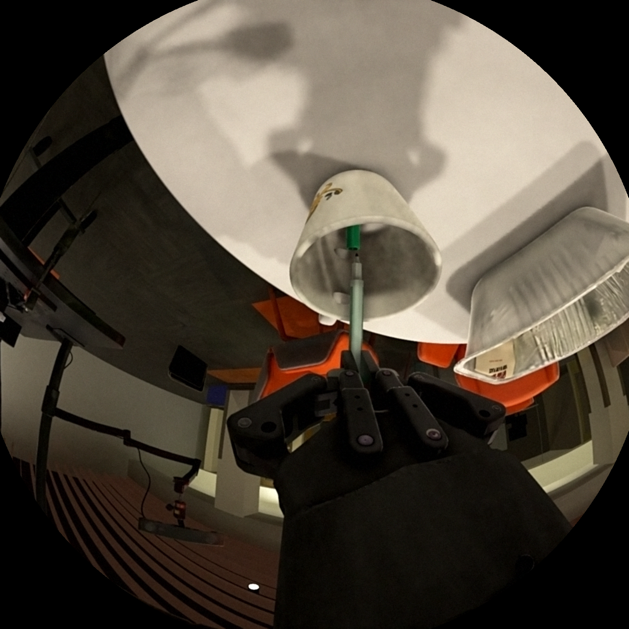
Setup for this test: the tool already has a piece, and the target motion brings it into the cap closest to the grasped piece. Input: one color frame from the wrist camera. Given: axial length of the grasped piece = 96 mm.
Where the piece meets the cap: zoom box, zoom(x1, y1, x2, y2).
zoom(310, 220, 410, 320)
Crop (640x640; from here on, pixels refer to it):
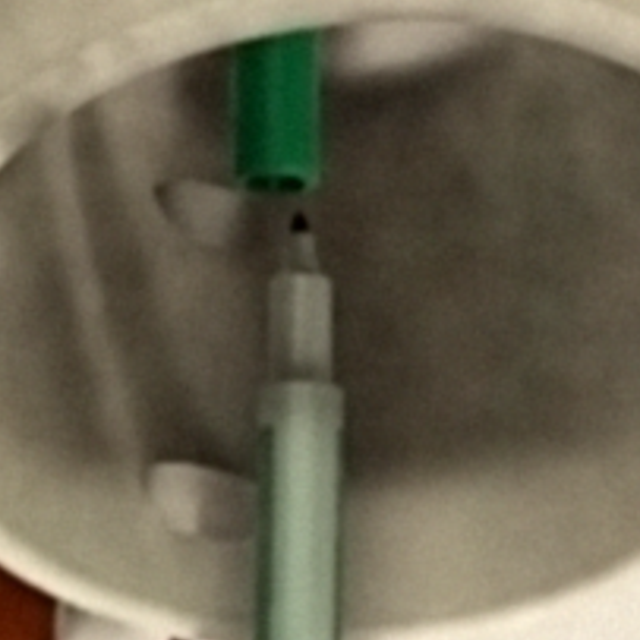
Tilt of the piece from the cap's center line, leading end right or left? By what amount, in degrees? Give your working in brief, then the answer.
Leading end at [299, 212]
30 mm back along its center line: [299, 461]
If it were straight, that would be at [298, 462]
The difference has a component of 1.5 px right
At about 8.6 px/mm, that's 1.5 / 8.6 = 0.2 mm
Its back end leans asin(0.2 / 30) = 0° that way
Answer: 0°
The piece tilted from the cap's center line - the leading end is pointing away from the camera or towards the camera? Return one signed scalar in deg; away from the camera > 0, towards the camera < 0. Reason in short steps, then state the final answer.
If it were straight, the piece would be seen about 75° from end-on
It's seen about 73° from end-on
Its back end leans 75 - 73 = 2° towards the camera, so its leading end points away from the camera
Answer: 2
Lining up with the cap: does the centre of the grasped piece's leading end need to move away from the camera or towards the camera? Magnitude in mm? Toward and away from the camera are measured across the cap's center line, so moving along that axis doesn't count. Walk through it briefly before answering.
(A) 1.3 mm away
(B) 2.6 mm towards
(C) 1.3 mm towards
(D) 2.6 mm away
Leading end at [299, 212], cap at [275, 183]
Gap along the axis ≈ 2.8 mm
Pushed straight in, it lands at [299, 189]
Its miss has a component of 6.1 px away from the camera
Scale that way ≈ 2.36 px/mm
Offset = 6.1 / 2.36 = 2.6 mm
Answer: B
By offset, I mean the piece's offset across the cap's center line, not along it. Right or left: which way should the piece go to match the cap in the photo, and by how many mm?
Left, 2.9 mm
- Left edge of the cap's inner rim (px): [244, 183]
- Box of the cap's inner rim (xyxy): [244, 174, 305, 191]
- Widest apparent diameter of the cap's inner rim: 61 px
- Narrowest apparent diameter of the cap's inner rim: 17 px
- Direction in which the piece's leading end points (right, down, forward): [0.03, -1.00, 0.02]
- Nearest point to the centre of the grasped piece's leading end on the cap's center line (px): [275, 205]
